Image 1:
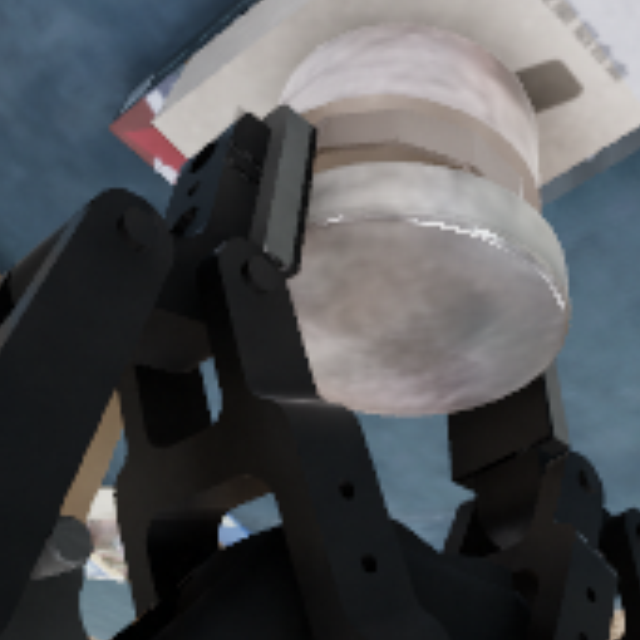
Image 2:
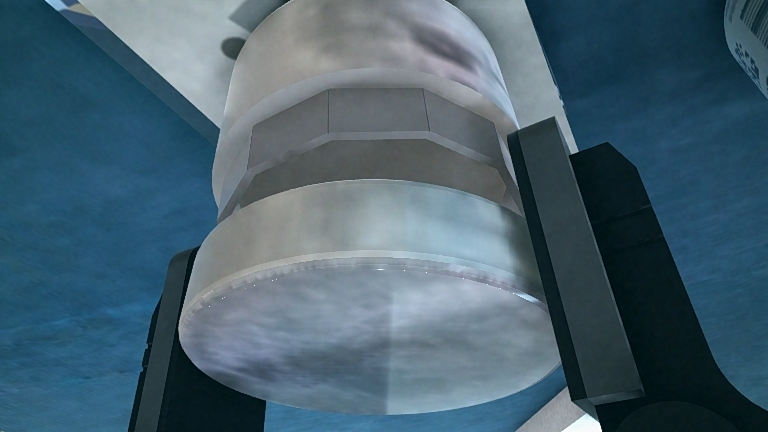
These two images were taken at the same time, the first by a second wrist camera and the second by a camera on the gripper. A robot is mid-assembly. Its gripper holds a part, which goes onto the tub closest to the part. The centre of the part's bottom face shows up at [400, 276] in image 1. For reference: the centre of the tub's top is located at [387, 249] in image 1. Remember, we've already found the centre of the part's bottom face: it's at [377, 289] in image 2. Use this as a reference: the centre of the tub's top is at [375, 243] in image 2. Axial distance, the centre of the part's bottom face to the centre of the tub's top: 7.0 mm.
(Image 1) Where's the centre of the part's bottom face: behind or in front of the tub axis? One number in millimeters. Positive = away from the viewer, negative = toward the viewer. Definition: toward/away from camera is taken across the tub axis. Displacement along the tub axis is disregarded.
-1
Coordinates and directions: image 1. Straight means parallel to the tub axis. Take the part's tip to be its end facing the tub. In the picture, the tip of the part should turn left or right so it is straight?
right
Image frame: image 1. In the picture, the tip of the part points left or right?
left
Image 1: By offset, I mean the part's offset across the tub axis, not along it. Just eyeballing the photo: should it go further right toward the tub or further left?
It should go further left.
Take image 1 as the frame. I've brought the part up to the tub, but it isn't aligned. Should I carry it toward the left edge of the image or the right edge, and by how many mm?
The left edge, 3 mm
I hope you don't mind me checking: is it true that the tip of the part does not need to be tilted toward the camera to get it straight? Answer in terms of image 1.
Yes
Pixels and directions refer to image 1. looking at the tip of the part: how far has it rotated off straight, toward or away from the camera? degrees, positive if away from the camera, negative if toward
-3°
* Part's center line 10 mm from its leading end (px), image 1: [396, 320]
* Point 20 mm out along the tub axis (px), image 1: [372, 332]
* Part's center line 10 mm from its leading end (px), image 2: [376, 346]
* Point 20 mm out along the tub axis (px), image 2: [382, 353]
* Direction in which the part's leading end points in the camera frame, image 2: [0.01, -0.81, 0.59]
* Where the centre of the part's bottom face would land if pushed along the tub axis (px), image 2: [375, 254]
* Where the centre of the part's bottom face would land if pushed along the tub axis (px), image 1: [404, 248]
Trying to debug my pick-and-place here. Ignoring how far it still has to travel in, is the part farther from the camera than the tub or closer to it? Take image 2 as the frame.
Farther
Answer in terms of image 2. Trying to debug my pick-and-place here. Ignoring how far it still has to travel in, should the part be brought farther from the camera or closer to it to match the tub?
Closer
